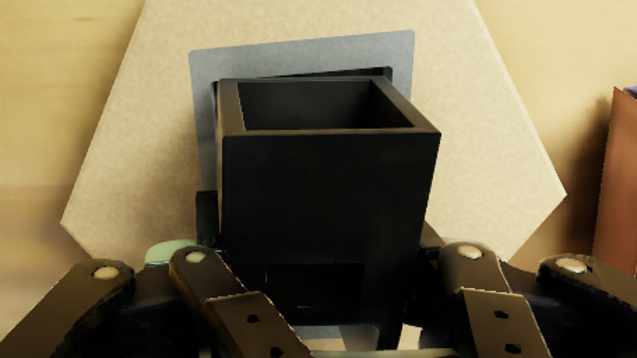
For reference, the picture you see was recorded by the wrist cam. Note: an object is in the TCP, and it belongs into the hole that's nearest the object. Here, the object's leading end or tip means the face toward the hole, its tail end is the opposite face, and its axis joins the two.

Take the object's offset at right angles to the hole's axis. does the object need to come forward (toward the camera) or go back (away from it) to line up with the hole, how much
back, 2.5 mm
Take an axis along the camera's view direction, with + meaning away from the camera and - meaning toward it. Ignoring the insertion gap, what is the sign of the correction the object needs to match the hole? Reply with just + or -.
+
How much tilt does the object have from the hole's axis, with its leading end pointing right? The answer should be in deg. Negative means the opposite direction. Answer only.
-4
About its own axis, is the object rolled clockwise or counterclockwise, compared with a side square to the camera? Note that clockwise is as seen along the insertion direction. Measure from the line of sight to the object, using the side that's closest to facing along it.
Clockwise
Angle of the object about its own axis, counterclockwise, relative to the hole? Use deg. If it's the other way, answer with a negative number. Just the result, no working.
-5
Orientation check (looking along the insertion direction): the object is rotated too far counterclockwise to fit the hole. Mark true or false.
False
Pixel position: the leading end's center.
(291, 210)
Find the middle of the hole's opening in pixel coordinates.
(302, 210)
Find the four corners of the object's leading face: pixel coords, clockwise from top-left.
(217, 77), (386, 75), (350, 317), (215, 318)
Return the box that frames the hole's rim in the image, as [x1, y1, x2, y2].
[209, 66, 393, 322]
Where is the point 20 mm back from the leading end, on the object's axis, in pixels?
(302, 246)
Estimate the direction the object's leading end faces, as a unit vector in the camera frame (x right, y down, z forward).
[-0.01, -0.48, 0.88]
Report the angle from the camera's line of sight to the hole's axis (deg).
30
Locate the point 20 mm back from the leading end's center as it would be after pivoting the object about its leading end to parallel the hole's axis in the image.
(296, 246)
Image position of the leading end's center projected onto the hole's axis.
(303, 216)
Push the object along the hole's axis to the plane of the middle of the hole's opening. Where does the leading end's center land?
(290, 205)
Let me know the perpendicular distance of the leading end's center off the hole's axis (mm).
4.1
